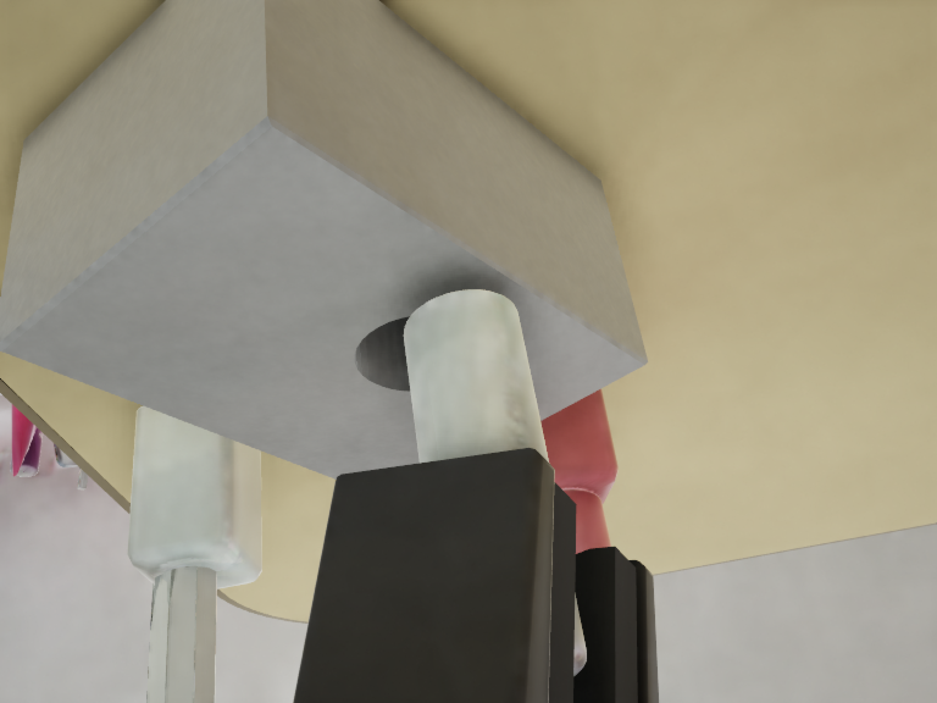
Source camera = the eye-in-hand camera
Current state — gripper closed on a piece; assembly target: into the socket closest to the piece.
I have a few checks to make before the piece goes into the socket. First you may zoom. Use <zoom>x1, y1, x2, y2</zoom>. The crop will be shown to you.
<zoom>250, 130, 650, 530</zoom>
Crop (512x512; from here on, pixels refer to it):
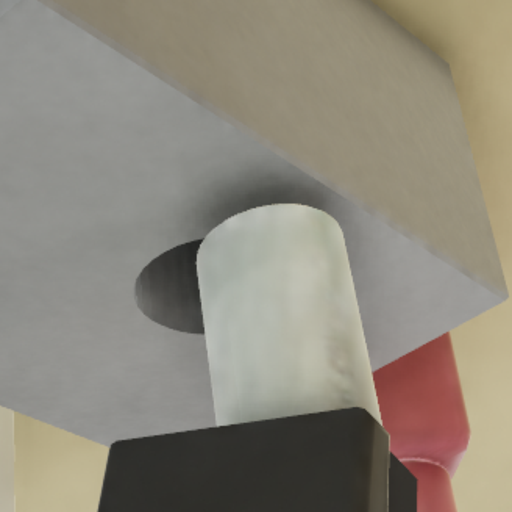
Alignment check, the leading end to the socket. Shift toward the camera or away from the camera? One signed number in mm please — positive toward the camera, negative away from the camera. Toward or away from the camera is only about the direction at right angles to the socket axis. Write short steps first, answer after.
Leading end at x=268, y=239, socket at x=219, y=287
Gap along the axis ≈ 3.0 mm
Pushed straight in, it lands at x=264, y=215
Its miss has a component of 65.6 px toward the camera
Scale that way ≈ 5.57 px/mm
Offset = 65.6 / 5.57 = 11.8 mm
Answer: -11.8
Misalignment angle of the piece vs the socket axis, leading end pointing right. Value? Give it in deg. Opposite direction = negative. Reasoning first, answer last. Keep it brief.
Leading end at x=268, y=239
10 mm back along its center line: x=283, y=322
If it were straight, that would be at x=280, y=322
The difference has a component of 2.8 px right
At about 10.4 px/mm, that's 2.8 / 10.4 = 0.3 mm
Its back end leans asin(0.3 / 10) = 2° that way, so its leading end points left
Answer: -2
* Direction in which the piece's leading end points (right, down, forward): [-0.15, -0.81, 0.56]
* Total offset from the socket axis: 13.1 mm
